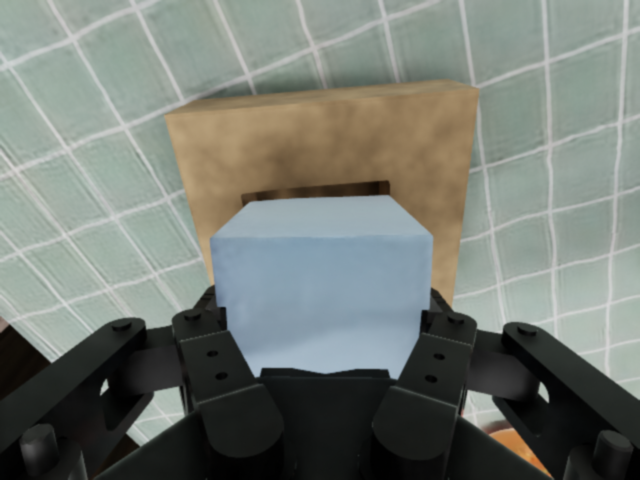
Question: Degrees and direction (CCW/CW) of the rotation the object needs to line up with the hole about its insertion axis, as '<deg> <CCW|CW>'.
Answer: 3 CCW
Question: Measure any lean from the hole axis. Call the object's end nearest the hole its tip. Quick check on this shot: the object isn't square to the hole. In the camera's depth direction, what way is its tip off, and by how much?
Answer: Away from the camera, 14°
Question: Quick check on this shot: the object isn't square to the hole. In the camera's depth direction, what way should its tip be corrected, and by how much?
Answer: Toward the camera, 14°
